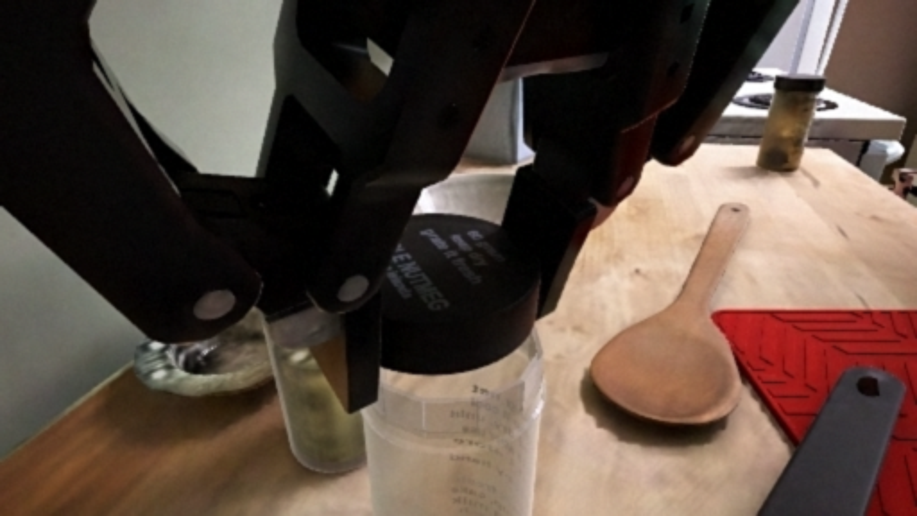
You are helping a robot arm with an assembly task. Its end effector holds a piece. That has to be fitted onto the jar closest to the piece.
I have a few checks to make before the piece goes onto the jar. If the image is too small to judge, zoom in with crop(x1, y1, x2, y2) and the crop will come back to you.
crop(290, 120, 660, 490)
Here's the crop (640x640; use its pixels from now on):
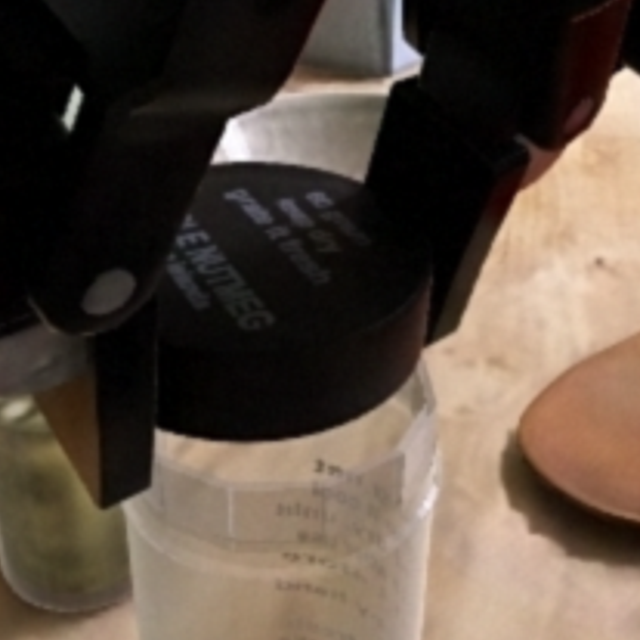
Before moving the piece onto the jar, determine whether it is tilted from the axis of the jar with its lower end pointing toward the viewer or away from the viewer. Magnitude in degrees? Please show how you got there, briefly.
If it were straight, the piece would be seen about 59° from end-on
It's seen about 54° from end-on
Its back end leans 59 - 54 = 5° toward the viewer, so its lower end points away from the viewer
=> away, 5°
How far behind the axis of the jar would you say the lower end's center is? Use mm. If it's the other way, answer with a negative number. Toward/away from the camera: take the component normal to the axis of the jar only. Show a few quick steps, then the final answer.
Lower end at (248, 319), jar at (277, 381)
Gap along the axis ≈ 5.7 mm
Pushed straight on, it lands at (250, 353)
Its miss has a component of 29.5 px away from the viewer
Scale that way ≈ 3.99 px/mm
Offset = 29.5 / 3.99 = 7.4 mm
=> 7.4
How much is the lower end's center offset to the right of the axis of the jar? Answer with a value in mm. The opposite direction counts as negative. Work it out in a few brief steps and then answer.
Lower end at (248, 319), jar at (277, 381)
Gap along the axis ≈ 5.7 mm
Pushed straight on, it lands at (250, 353)
Its miss has a component of 26.3 px to the left
Scale that way ≈ 6.95 px/mm
Offset = 26.3 / 6.95 = 3.8 mm
=> -3.8
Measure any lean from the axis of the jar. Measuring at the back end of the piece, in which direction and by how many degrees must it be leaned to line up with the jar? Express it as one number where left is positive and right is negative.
+2°
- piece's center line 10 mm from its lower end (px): (247, 261)
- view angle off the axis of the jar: 55°
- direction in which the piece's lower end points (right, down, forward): [-0.02, 0.86, 0.52]
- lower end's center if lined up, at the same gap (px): (276, 346)
